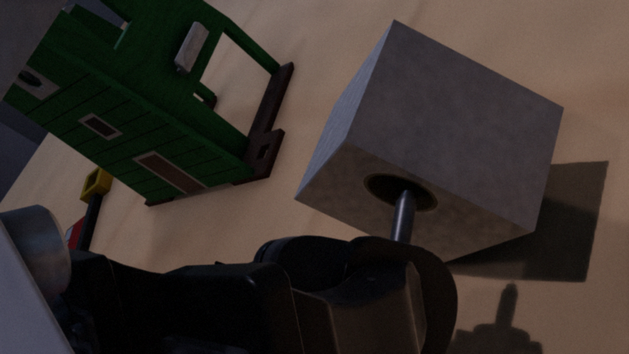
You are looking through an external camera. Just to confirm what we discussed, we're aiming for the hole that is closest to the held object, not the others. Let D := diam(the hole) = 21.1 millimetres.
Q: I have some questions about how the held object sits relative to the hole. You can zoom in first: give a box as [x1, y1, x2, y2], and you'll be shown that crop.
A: [330, 90, 490, 250]
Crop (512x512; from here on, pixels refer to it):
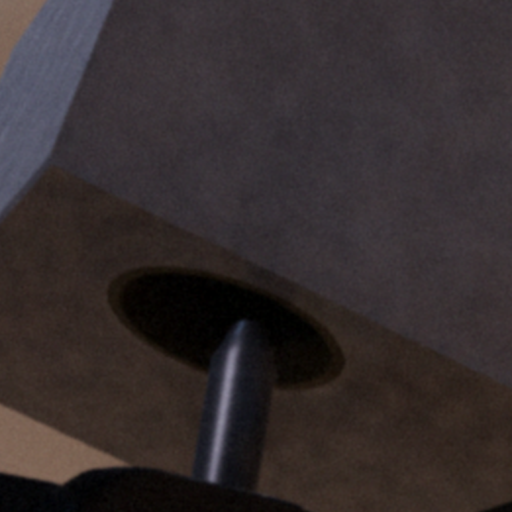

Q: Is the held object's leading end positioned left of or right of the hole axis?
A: right

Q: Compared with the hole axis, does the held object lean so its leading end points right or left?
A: left

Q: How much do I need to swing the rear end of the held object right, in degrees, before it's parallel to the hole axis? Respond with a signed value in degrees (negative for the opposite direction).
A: -9

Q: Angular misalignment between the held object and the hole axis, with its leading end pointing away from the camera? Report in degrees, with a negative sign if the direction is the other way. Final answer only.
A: -7

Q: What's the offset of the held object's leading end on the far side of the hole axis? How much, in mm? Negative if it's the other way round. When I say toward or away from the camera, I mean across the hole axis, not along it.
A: -7.1
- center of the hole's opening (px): (223, 330)
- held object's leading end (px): (250, 322)
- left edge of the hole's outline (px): (119, 294)
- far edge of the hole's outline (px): (210, 370)
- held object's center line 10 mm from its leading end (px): (233, 427)
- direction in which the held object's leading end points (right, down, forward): [0.20, -0.94, 0.28]
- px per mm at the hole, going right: 10.5
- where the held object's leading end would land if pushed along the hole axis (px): (255, 308)
